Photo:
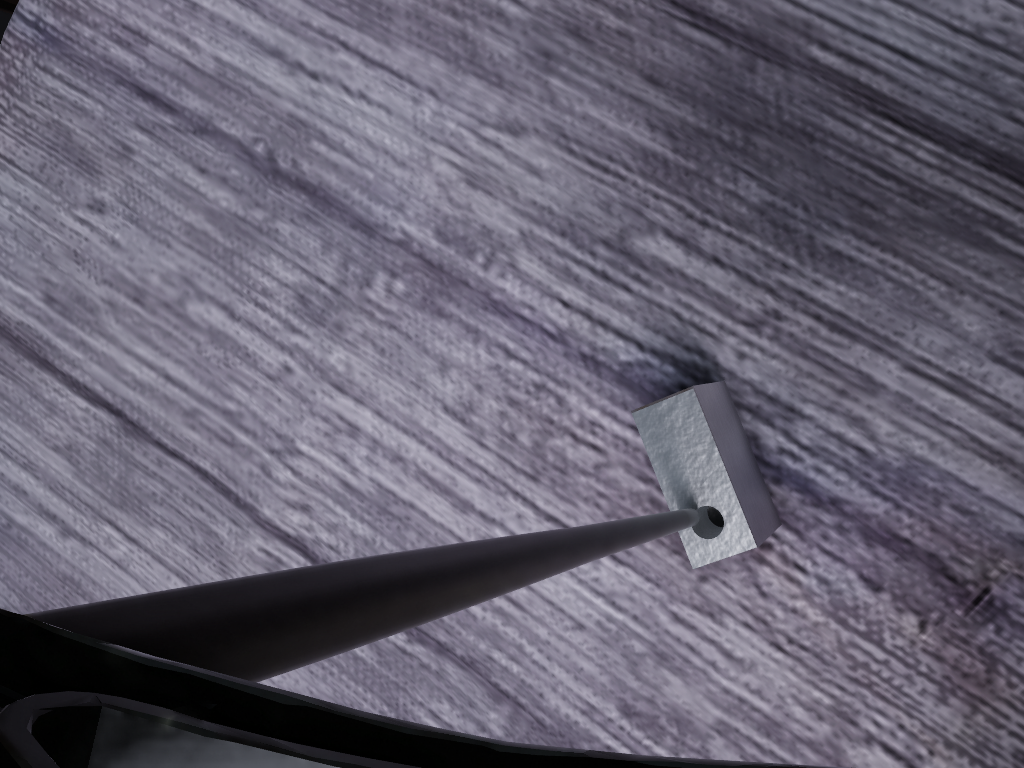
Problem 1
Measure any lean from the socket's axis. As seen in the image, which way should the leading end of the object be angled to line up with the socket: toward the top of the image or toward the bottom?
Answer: top
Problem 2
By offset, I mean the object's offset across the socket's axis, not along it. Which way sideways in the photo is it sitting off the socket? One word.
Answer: left
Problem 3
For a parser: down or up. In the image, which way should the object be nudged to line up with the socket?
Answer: down
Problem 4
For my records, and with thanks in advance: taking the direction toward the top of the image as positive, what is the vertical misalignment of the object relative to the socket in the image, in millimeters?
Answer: +1.1 mm
